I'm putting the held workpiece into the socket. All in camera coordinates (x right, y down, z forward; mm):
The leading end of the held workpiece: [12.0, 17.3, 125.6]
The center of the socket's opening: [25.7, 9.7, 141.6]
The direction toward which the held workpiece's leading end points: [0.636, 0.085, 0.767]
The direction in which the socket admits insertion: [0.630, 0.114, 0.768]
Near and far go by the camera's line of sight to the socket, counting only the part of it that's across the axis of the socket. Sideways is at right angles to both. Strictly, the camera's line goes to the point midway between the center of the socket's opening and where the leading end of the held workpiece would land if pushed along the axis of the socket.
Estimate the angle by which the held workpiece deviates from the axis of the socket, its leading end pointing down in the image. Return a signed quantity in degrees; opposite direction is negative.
-2
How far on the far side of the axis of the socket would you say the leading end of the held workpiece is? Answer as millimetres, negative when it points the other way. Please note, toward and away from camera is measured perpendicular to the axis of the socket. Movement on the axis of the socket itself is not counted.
0.5
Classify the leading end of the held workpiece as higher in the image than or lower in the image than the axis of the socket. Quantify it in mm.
10.0 mm lower
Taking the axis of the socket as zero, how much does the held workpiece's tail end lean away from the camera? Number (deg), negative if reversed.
0
